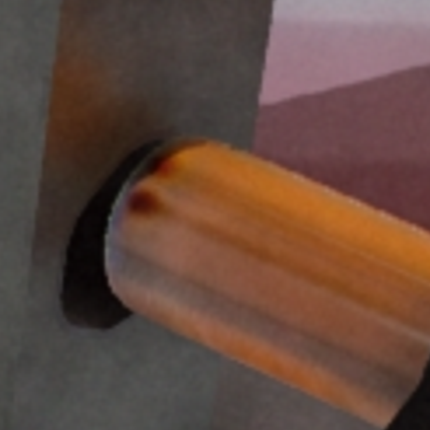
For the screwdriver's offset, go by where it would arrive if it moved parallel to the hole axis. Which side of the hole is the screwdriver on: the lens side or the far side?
the lens side
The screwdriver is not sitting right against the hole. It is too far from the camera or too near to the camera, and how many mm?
Too near to the camera, by 1.8 mm.
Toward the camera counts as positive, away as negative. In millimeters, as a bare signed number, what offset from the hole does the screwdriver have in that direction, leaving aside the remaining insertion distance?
1.8
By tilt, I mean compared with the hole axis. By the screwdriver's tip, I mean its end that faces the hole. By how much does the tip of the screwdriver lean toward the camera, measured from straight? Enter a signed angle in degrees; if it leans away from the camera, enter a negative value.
-2°
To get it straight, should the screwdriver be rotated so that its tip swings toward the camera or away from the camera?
Toward the camera
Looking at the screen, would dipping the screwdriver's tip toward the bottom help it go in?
No
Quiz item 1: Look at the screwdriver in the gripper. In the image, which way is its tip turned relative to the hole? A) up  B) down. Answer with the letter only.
B
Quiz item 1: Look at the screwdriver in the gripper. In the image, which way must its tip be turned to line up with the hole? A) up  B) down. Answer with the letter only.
A
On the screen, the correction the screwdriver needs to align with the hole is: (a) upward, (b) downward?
(b) downward
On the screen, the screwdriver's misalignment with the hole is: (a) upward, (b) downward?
(a) upward
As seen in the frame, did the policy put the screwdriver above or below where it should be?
Above
